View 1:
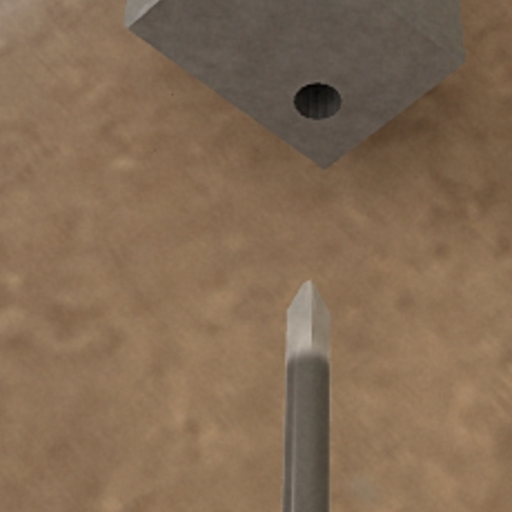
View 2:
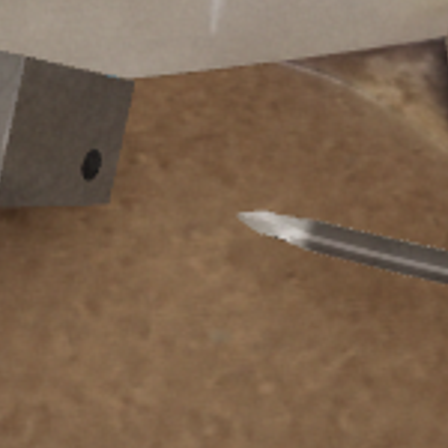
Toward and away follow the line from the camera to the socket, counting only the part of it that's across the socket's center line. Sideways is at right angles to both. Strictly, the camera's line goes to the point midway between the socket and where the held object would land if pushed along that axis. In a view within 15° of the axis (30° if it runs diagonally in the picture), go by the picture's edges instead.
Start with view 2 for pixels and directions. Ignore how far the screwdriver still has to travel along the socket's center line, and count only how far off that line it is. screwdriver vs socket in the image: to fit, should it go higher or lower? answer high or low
high
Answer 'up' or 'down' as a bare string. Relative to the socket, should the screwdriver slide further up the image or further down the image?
up
